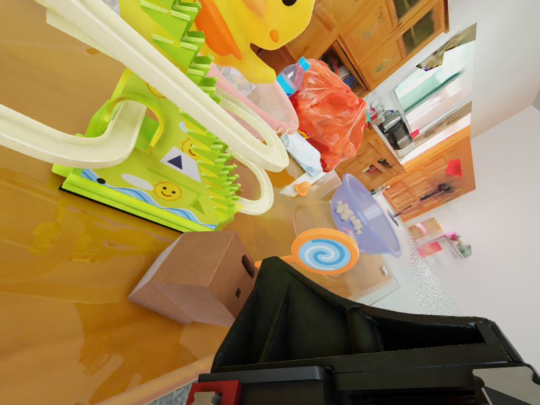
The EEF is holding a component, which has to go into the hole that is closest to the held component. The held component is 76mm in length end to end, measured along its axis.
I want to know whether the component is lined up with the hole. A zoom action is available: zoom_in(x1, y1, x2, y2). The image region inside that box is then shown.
zoom_in(200, 160, 360, 320)
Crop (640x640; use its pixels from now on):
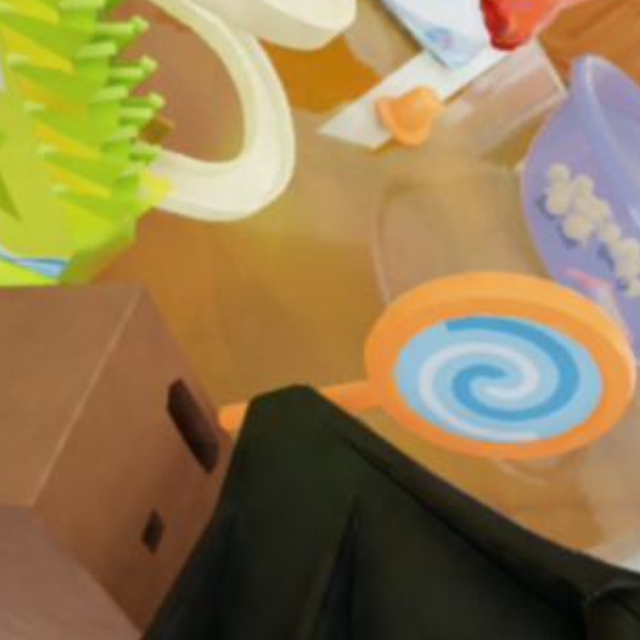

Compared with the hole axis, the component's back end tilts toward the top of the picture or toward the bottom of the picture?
up

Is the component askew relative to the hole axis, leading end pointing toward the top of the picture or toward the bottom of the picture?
down

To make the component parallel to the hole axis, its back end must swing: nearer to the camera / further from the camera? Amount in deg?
further, 7°

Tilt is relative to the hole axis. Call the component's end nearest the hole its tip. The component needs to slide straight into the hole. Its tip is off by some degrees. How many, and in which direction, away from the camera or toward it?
7 degrees, away from the camera.

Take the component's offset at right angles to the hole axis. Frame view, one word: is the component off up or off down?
up

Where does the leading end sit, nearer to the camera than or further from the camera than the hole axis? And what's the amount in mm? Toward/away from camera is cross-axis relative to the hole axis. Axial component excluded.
further, 5.4 mm

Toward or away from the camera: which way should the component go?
Toward the camera

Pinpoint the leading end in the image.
[221, 419]

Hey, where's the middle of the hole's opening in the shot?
[194, 427]

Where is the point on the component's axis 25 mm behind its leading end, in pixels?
[337, 399]

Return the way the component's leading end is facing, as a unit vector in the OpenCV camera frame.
[-0.85, 0.27, 0.44]

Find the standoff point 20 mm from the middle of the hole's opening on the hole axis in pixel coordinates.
[293, 432]

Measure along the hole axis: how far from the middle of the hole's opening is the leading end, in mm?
2.7 mm

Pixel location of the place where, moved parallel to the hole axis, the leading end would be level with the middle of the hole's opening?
[208, 418]

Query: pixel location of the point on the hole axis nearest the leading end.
[207, 428]

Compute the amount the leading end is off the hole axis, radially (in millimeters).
5.6 mm
